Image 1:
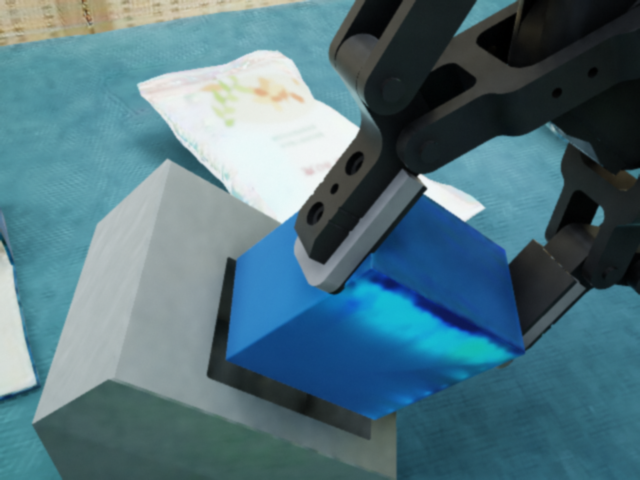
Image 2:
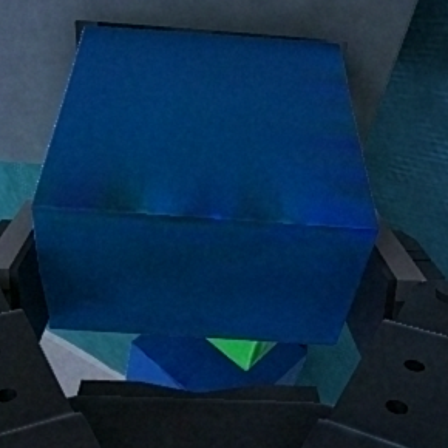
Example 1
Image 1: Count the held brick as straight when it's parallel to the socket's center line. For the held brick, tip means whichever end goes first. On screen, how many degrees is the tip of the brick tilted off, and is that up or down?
3°, down

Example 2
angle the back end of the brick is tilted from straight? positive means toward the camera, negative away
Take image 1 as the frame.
-3°

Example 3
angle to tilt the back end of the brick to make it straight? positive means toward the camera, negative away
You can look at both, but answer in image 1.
+3°

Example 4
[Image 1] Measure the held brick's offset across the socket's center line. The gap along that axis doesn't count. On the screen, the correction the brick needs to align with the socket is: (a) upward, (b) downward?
(b) downward

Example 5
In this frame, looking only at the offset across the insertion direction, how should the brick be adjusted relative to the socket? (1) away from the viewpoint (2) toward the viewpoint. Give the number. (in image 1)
2
